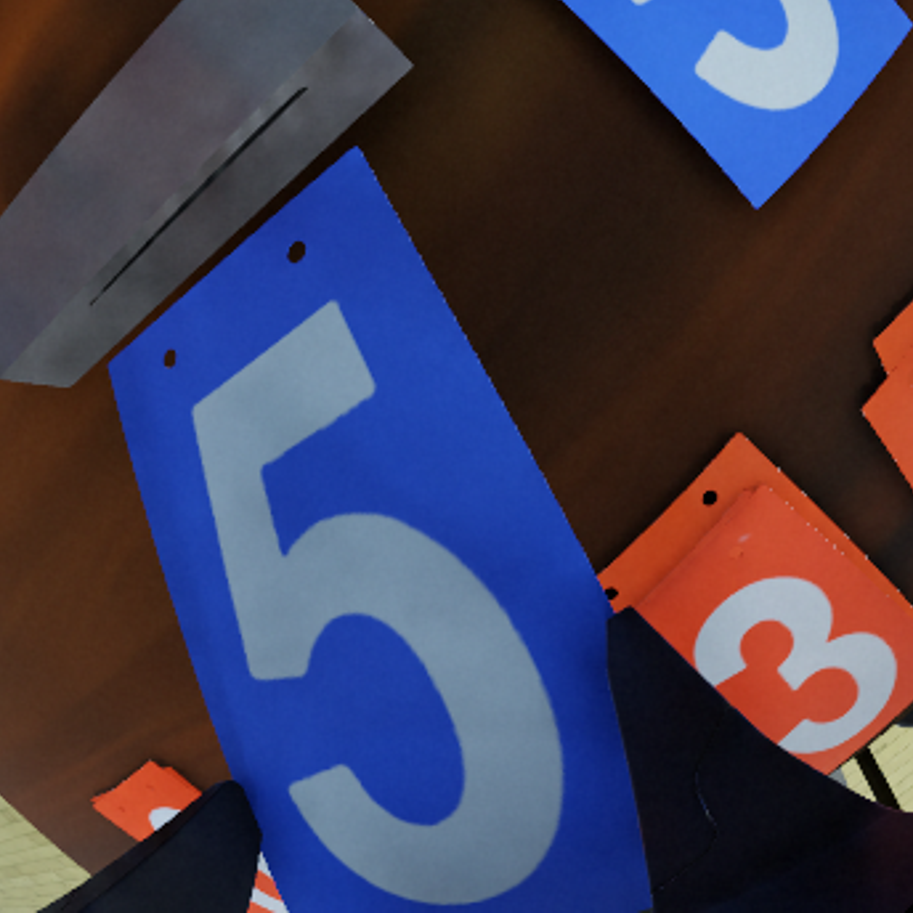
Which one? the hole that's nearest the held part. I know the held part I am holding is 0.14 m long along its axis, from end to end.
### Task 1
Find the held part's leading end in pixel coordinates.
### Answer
[213, 265]
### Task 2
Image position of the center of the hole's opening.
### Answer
[184, 206]
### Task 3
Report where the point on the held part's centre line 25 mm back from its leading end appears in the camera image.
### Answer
[252, 363]
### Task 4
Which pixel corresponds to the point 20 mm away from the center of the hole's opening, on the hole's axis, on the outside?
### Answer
[215, 271]
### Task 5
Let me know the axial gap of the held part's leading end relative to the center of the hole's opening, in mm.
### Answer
20.5 mm
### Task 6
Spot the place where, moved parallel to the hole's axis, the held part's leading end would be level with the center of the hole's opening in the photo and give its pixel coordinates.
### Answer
[181, 197]
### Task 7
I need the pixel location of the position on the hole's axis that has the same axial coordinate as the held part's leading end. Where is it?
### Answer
[216, 273]
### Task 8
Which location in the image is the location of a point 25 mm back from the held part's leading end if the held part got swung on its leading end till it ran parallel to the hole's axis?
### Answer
[261, 364]
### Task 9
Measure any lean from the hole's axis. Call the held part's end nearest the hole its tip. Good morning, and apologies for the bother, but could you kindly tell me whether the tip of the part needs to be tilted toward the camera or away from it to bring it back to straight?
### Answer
Toward
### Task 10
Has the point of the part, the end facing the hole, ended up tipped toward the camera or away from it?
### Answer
Away from it
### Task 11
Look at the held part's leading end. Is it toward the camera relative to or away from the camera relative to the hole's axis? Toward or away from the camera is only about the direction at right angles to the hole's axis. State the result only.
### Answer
toward
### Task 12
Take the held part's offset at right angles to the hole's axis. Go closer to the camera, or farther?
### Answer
Farther.
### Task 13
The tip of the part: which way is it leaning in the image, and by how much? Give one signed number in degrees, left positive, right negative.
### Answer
-3°
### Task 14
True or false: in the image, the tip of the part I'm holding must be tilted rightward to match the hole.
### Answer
False
